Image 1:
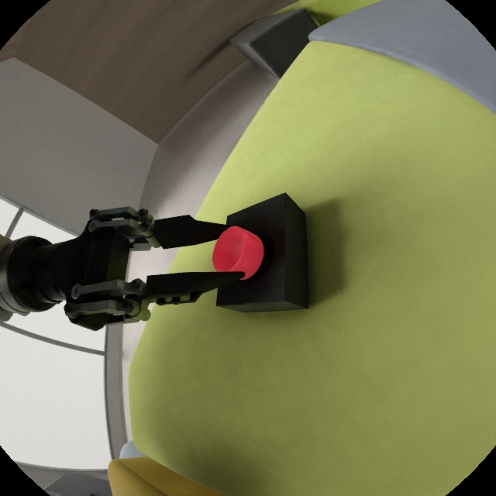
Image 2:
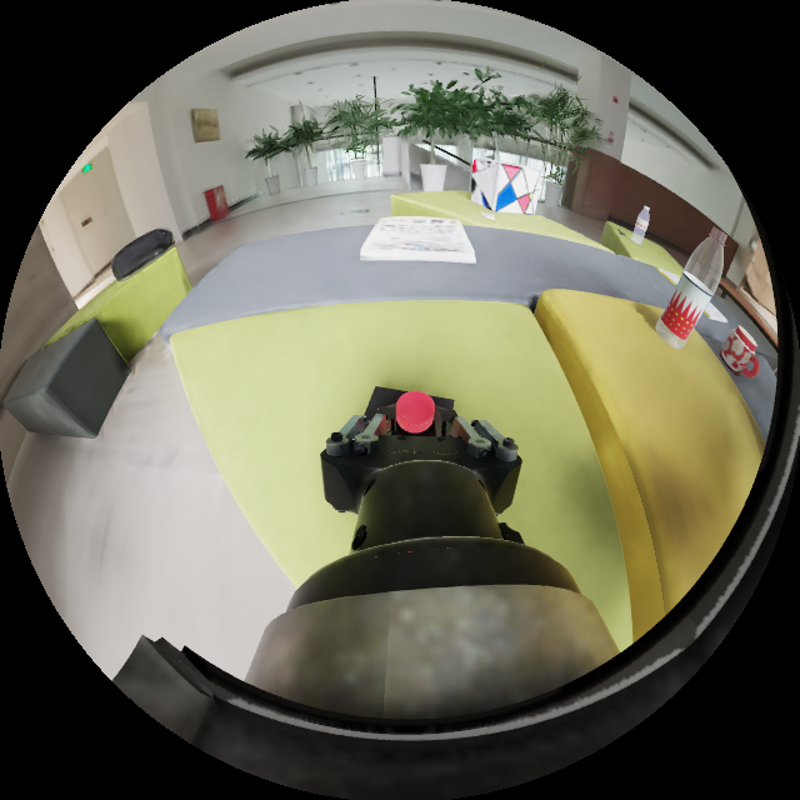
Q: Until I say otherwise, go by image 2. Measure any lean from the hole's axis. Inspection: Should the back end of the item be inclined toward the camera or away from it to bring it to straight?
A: The back end should be inclined 5.2° away from the camera.
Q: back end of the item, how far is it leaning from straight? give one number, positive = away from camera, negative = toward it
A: -5.2°
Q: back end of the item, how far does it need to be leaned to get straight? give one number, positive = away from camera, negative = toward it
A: +5.2°
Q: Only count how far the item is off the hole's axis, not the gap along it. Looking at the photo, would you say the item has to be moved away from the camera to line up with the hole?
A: Yes
